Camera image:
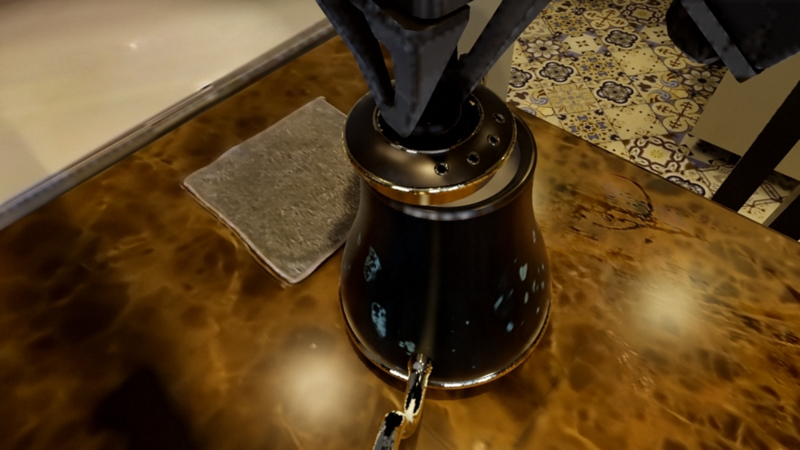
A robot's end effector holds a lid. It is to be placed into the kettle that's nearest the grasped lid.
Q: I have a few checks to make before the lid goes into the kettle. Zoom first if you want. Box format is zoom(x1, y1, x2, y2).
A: zoom(220, 0, 590, 370)
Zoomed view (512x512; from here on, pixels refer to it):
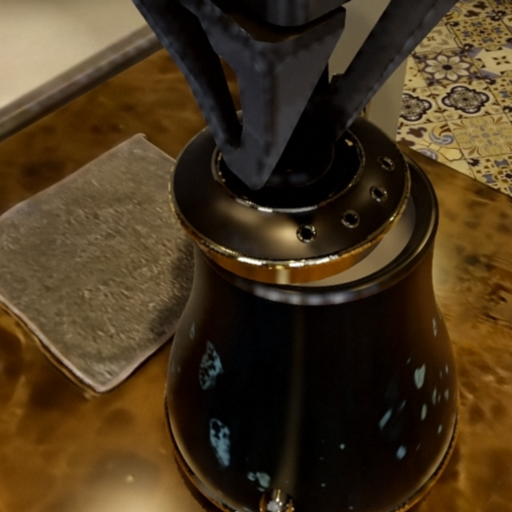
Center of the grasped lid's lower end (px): x=288, y=207
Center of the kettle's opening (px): x=312, y=200
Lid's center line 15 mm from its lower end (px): x=287, y=174
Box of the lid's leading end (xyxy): [189, 143, 390, 285]
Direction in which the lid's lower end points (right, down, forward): [0.07, 0.60, 0.80]
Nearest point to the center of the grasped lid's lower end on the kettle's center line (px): x=312, y=184
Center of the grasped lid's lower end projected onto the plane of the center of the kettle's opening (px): x=288, y=223
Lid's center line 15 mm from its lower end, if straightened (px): x=287, y=174
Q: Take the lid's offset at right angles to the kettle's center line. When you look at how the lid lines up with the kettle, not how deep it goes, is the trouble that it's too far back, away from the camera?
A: No
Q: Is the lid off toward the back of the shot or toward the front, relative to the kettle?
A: Toward the front
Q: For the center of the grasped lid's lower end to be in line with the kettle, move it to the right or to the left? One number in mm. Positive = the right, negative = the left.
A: 8.6
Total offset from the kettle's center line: 14.8 mm
